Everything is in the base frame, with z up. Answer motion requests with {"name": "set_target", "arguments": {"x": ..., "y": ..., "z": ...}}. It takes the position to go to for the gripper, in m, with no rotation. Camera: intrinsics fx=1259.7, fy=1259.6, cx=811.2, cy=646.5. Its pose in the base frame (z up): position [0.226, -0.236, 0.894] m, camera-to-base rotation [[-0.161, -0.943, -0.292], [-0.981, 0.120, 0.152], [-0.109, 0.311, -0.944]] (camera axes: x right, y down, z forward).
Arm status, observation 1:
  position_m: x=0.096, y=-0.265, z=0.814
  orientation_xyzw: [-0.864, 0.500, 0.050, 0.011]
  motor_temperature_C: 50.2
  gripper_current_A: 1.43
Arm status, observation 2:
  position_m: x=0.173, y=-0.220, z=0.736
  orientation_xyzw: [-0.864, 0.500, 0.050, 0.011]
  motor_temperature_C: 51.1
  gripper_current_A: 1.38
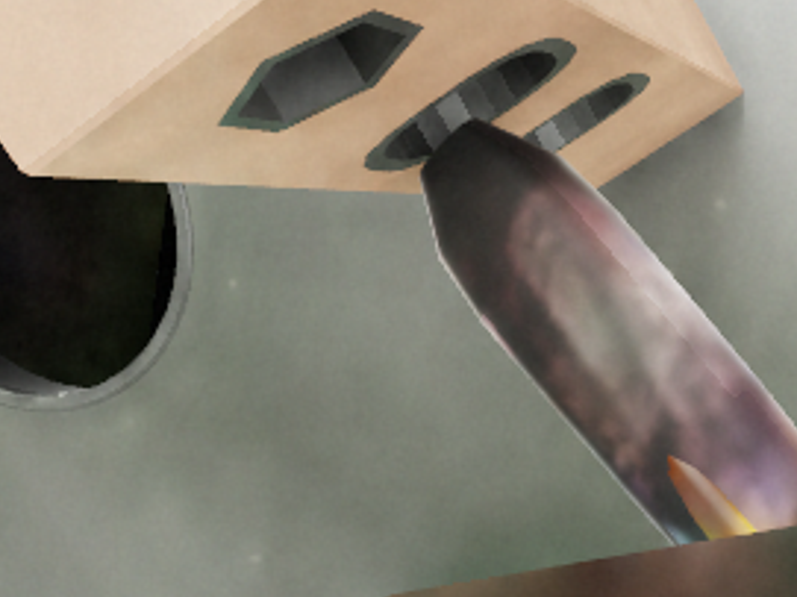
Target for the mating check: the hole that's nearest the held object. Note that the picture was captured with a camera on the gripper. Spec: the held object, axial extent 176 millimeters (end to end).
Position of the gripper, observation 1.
x=0.096, y=-0.265, z=0.814

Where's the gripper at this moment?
x=0.173, y=-0.220, z=0.736
